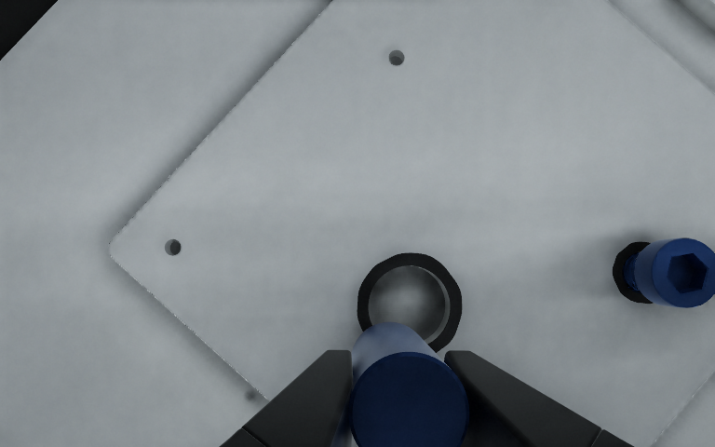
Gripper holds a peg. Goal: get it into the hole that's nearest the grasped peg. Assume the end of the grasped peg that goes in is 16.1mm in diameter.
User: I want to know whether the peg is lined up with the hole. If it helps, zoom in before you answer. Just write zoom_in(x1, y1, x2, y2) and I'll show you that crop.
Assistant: zoom_in(310, 180, 560, 430)
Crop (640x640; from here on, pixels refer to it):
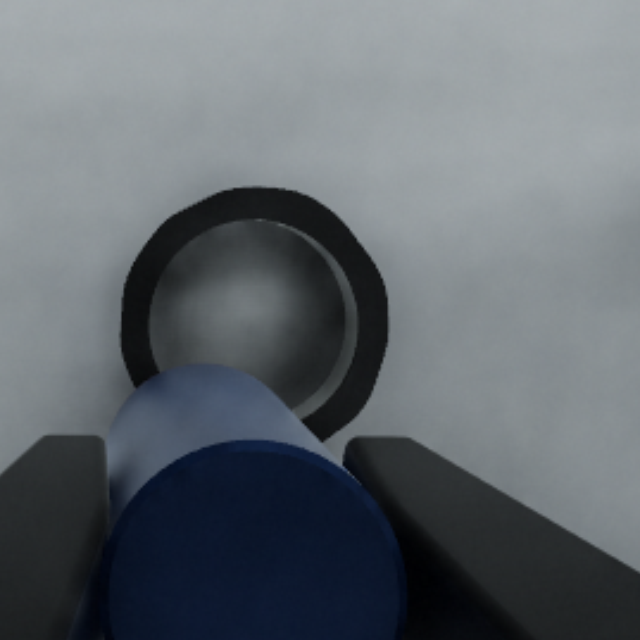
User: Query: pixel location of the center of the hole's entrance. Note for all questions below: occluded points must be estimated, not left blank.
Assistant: (254, 325)
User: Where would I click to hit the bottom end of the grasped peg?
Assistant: (203, 462)
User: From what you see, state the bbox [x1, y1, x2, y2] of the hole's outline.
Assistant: [149, 219, 360, 432]
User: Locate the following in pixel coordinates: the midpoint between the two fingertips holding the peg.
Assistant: (200, 514)
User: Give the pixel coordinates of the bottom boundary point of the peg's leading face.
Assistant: (203, 564)
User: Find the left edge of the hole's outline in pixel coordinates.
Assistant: (147, 325)
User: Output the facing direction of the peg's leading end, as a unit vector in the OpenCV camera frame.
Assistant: [0.00, 0.07, 1.00]
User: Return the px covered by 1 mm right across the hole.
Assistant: 12.3
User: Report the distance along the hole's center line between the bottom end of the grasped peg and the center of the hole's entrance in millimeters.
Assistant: Can't tell exactly when looking along the axis: probably 0 to 13 mm. A side view would help.
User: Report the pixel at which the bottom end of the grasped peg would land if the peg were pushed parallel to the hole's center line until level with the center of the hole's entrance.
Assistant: (202, 462)
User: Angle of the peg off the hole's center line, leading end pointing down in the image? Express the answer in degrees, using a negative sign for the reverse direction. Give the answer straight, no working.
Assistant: 0.4
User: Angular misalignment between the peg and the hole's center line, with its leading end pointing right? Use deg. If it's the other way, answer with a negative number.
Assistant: 0.7
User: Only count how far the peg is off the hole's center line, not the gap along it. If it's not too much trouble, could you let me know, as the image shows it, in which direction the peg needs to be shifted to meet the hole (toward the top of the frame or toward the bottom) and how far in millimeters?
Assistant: Toward the top of the frame, 11 mm
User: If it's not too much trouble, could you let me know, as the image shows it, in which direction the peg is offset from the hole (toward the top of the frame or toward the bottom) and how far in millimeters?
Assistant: Toward the bottom of the frame, 11 mm
